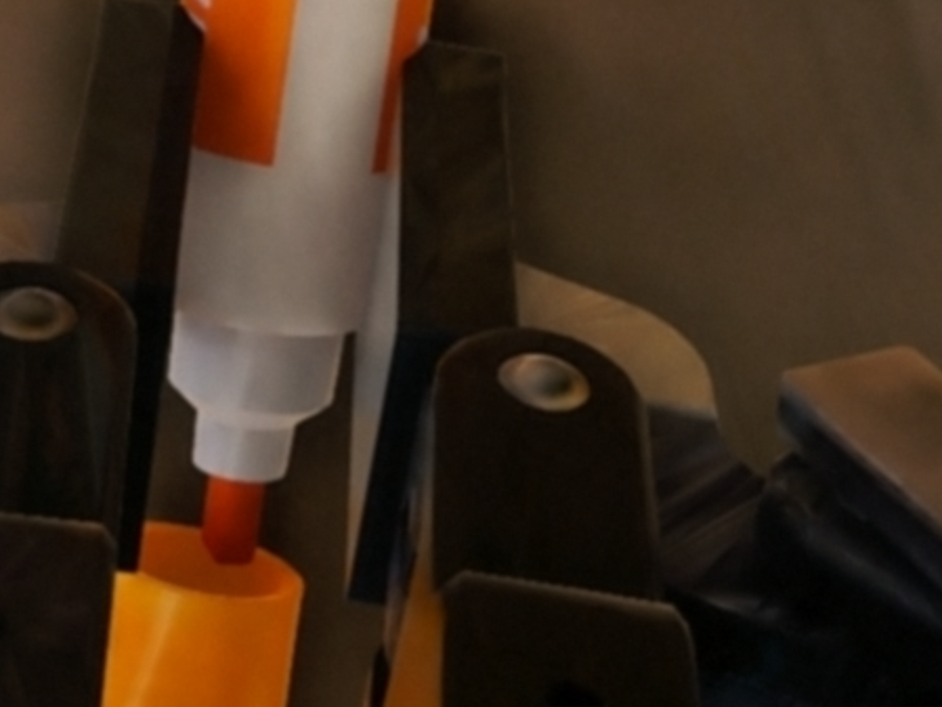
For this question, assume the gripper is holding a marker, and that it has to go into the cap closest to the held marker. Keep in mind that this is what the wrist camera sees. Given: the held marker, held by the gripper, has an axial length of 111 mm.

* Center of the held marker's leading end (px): (226, 556)
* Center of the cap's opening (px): (200, 560)
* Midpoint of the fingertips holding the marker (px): (285, 141)
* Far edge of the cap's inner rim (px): (206, 535)
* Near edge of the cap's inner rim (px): (193, 587)
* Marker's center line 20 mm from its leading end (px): (263, 295)
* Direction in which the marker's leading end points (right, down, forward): [-0.14, 0.97, 0.19]
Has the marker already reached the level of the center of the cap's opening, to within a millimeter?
Yes
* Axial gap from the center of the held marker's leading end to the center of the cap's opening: 1 mm
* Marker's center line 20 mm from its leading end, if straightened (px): (289, 296)
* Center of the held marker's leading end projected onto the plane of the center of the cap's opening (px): (224, 563)
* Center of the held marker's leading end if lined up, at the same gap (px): (201, 552)
